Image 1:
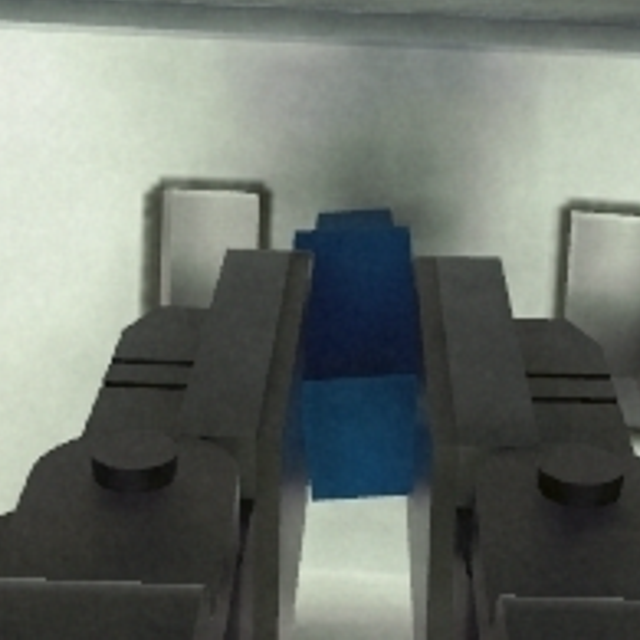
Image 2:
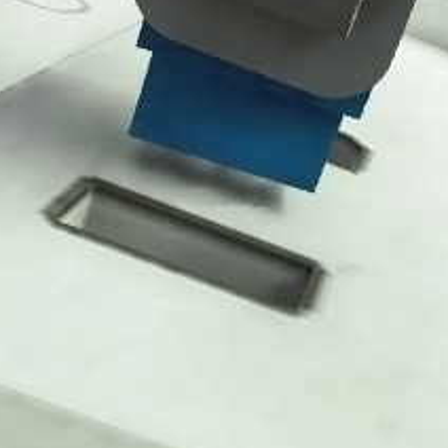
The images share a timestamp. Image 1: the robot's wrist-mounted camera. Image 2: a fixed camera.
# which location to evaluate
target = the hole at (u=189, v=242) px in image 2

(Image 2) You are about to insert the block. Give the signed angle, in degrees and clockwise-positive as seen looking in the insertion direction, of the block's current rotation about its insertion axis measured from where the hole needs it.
-9°
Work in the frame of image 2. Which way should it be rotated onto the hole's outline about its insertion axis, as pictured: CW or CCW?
CW
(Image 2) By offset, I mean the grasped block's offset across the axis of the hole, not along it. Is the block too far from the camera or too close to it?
Too far from the camera, by 14 mm.
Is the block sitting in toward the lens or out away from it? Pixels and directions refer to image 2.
out
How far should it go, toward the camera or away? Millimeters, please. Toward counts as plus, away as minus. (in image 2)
+14 mm
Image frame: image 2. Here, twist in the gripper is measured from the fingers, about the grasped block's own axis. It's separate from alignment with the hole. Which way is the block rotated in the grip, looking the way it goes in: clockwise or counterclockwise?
counterclockwise
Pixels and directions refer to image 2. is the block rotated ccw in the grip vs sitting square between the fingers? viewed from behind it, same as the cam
yes
